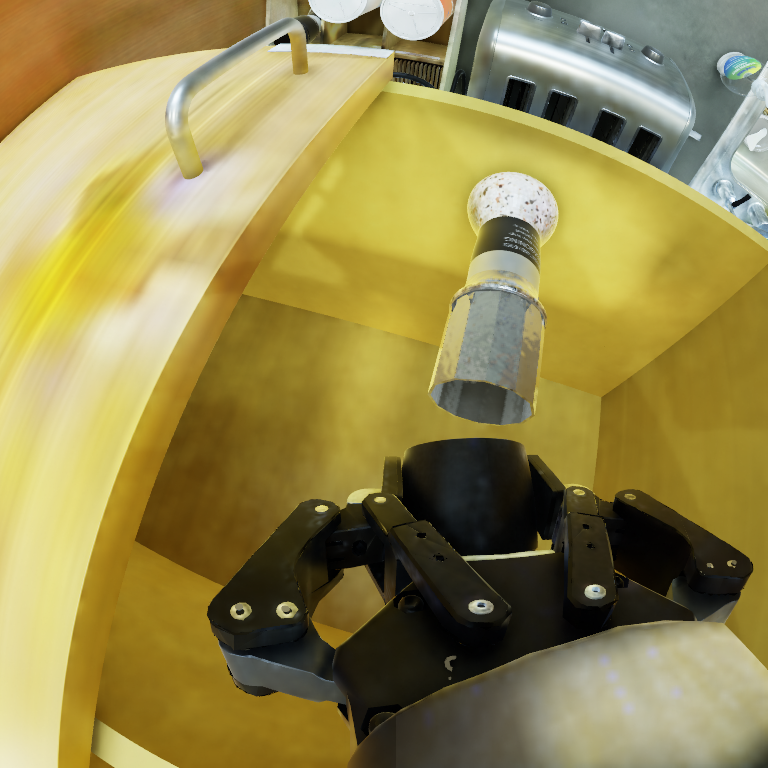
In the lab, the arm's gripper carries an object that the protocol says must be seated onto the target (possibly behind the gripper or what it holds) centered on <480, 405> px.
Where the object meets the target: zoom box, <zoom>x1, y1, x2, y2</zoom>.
<zoom>350, 280, 640, 570</zoom>
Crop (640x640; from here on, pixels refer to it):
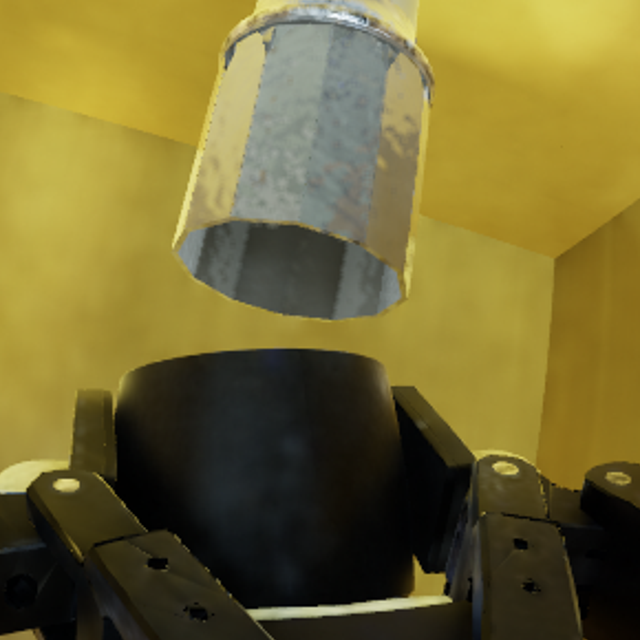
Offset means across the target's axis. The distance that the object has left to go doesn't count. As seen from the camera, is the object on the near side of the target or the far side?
near
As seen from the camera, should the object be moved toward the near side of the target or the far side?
far
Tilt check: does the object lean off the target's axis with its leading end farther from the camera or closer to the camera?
Closer
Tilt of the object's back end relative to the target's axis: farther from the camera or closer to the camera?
Farther
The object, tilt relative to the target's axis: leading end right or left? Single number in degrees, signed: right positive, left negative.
-15
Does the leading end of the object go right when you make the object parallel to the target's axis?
Yes
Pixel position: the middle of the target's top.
(288, 276)
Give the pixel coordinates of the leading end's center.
(253, 376)
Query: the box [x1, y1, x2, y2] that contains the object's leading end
[119, 346, 386, 397]
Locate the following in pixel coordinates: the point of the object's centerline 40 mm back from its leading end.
(257, 586)
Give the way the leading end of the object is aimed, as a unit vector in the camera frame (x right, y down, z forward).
[0.01, -0.94, 0.35]
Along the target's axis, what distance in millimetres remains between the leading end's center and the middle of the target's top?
24 mm
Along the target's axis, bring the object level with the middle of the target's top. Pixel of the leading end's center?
(278, 263)
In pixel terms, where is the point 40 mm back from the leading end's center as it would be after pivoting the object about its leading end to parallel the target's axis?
(201, 581)
